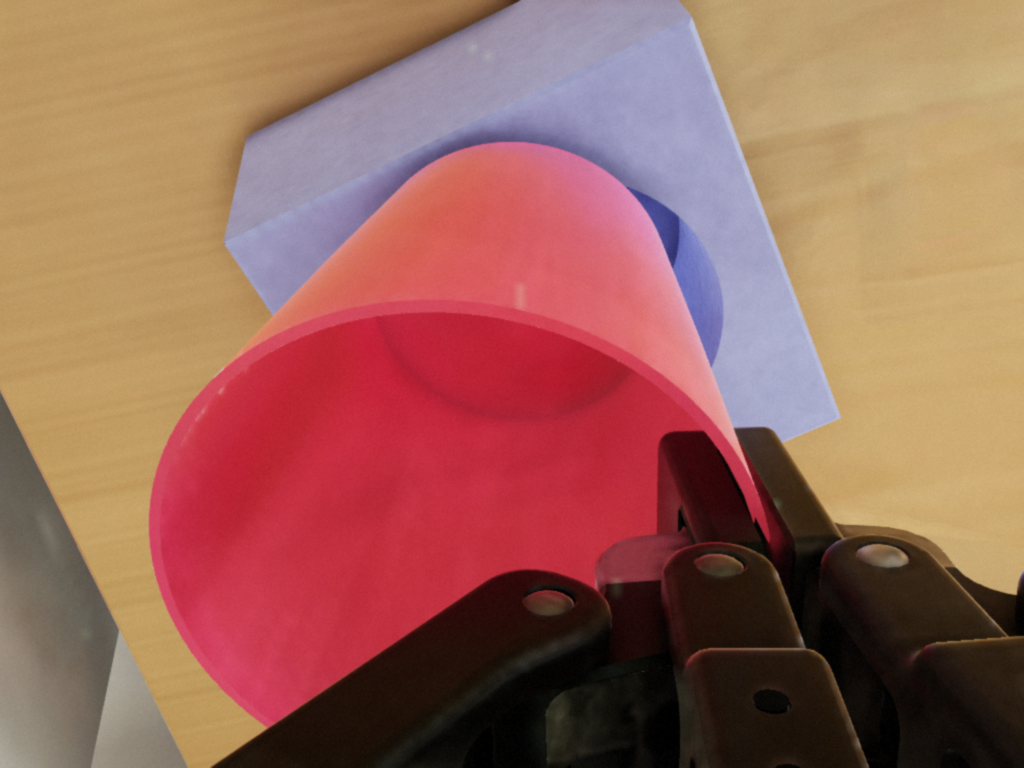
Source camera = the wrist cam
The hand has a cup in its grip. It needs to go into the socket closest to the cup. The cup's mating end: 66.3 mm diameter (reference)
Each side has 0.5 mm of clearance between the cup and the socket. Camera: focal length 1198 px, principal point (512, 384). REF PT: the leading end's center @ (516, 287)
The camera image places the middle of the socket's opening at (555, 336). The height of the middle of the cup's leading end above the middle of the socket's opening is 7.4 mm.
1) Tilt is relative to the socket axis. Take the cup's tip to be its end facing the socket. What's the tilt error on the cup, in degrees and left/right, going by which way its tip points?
10° right
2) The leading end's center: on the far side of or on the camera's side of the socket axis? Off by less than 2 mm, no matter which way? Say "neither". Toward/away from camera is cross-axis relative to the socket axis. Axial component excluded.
Camera's side
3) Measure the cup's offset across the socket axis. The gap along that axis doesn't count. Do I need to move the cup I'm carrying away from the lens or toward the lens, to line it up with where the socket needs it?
I need to move it away from the lens.
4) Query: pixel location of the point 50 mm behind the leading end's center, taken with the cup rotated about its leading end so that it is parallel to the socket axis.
(551, 445)
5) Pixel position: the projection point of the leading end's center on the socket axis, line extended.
(560, 355)
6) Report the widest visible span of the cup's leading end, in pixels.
306 px
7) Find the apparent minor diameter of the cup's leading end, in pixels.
275 px
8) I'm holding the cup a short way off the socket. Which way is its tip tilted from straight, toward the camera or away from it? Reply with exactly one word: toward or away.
away
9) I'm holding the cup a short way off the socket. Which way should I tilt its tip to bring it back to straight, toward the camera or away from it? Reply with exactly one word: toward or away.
toward
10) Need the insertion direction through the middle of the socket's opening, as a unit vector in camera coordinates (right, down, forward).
[-0.10, -0.54, 0.83]
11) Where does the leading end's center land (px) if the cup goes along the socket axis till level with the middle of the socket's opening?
(511, 269)
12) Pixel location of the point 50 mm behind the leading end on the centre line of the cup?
(485, 432)
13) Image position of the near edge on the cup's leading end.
(482, 142)
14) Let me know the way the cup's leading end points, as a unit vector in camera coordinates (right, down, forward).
[0.09, -0.50, 0.86]
